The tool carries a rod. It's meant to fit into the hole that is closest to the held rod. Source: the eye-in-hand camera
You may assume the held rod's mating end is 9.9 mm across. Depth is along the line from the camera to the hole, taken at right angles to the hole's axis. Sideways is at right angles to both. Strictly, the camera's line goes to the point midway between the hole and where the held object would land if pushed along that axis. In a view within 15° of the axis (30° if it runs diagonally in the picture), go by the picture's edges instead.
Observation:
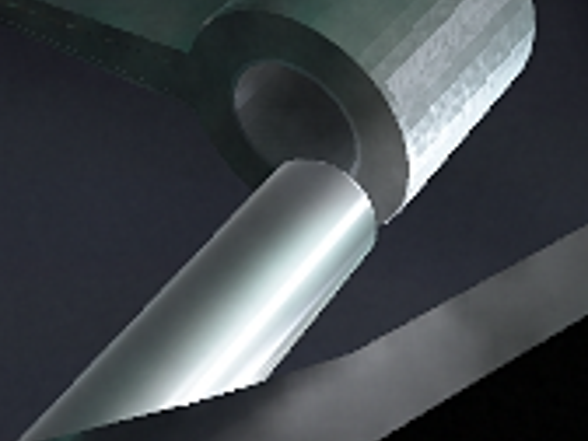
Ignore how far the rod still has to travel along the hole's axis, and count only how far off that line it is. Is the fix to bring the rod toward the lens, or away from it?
Toward the lens, 2.7 mm.
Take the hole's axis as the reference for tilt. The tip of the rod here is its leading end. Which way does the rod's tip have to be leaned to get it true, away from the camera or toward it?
Toward
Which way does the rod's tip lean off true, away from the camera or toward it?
Away
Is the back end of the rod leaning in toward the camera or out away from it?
toward
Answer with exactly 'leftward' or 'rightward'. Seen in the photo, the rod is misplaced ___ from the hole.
rightward
